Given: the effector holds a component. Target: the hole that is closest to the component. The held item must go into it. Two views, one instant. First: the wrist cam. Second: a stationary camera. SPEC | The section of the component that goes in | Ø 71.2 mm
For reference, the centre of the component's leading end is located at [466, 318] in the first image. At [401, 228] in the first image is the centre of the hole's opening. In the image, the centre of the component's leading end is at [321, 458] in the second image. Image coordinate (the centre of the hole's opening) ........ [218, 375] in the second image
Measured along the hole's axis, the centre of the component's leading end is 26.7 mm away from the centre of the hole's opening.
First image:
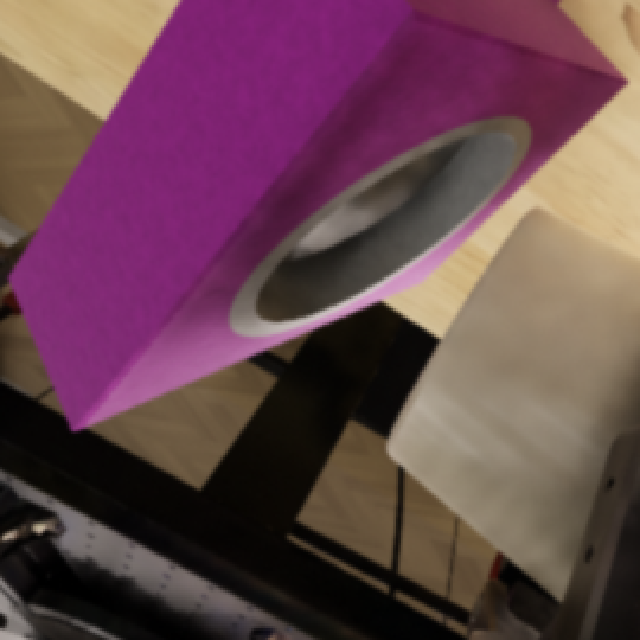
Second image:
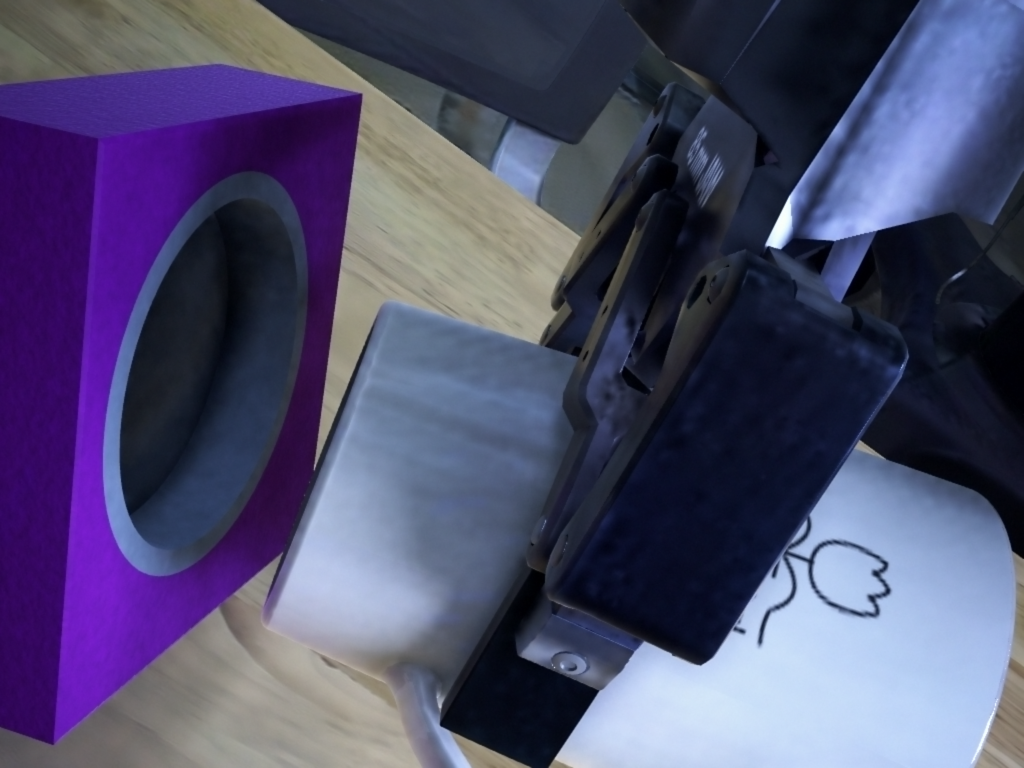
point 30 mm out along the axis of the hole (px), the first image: [470, 327]
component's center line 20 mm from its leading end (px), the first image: [532, 361]
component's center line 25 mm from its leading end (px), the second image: [439, 503]
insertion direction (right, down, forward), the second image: [-0.94, -0.24, 0.22]
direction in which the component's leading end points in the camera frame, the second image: [-0.92, -0.36, -0.12]
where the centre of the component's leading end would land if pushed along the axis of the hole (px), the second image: [199, 425]
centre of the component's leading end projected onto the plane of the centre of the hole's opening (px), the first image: [410, 236]

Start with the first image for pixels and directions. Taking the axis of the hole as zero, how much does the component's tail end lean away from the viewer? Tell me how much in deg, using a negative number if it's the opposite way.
+0.8

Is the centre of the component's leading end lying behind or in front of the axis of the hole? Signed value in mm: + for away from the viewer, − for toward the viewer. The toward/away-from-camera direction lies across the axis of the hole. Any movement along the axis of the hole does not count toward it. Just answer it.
+10.8

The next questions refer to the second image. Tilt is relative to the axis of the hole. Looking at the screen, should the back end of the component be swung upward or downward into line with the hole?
upward

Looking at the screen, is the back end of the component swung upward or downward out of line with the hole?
downward
